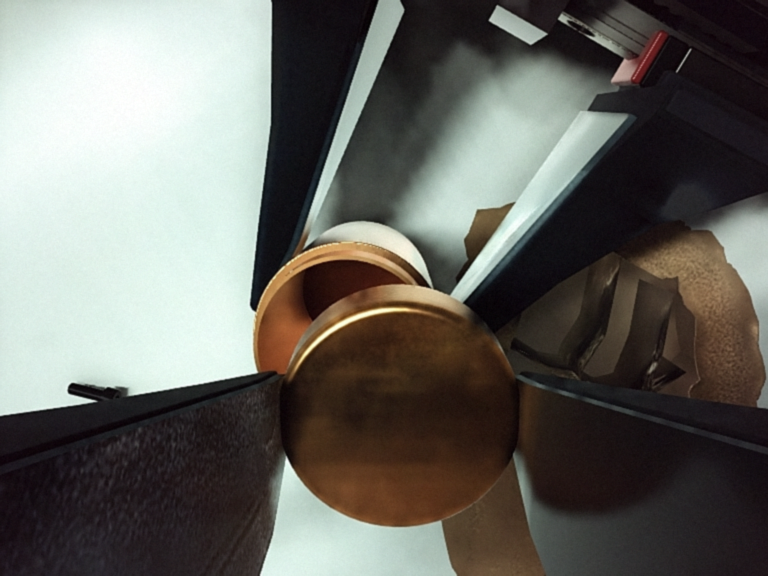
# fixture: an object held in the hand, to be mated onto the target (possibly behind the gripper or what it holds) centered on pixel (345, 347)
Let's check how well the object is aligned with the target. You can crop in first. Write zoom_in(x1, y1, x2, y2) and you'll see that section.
zoom_in(160, 120, 610, 570)
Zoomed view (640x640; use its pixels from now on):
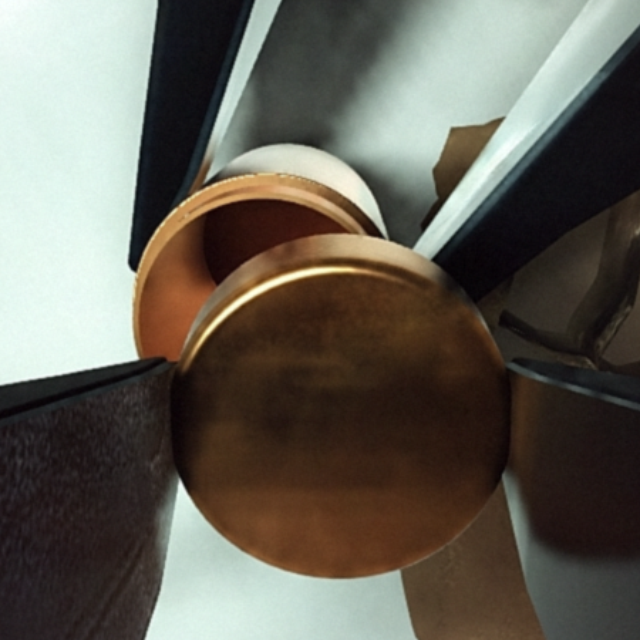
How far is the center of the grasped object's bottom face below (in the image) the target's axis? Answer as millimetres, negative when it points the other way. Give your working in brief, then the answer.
Leading end at [338, 387], target at [264, 323]
Gap along the axis ≈ 10.8 mm
Pushed straight on, it lands at [338, 358]
Its miss has a component of 35.0 px toward the bottom of the picture
Scale that way ≈ 8.43 px/mm
Offset = 35.0 / 8.43 = 4.2 mm
So: 4.2
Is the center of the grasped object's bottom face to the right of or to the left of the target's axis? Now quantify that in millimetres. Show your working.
Leading end at [338, 387], target at [264, 323]
Gap along the axis ≈ 10.8 mm
Pushed straight on, it lands at [338, 358]
Its miss has a component of 74.2 px to the right
Scale that way ≈ 8.67 px/mm
Offset = 74.2 / 8.67 = 8.6 mm
So: 8.6 mm right
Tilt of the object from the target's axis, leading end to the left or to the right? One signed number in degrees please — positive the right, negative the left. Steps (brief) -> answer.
Leading end at [338, 387]
10 mm back along its center line: [340, 427]
If it were straight, that would be at [339, 418]
The difference has a component of 1.4 px to the right
At about 10.48 px/mm, that's 1.4 / 10.48 = 0.1 mm
Its back end leans asin(0.1 / 10) = 1° that way, so its leading end points to the left
So: -1
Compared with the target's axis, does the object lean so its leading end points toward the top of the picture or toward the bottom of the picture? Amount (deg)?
5 degrees up
